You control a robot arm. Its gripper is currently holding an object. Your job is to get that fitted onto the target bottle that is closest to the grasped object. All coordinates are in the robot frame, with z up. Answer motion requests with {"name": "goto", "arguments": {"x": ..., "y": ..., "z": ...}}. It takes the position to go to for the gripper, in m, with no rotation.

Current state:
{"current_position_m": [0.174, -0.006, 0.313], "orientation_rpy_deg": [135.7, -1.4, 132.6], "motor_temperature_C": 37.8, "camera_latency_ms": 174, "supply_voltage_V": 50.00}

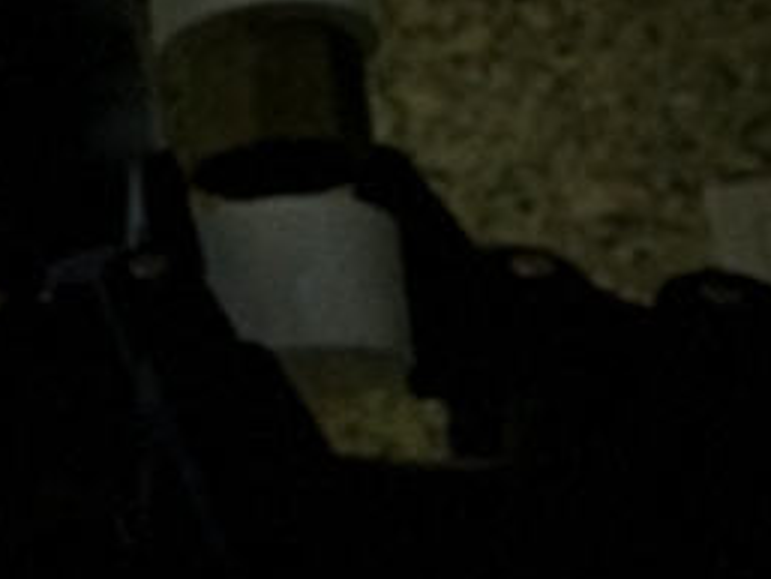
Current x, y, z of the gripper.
[0.174, -0.006, 0.313]

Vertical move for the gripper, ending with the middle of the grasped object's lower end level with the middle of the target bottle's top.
{"name": "goto", "arguments": {"x": 0.174, "y": -0.006, "z": 0.307}}

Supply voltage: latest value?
50.00 V
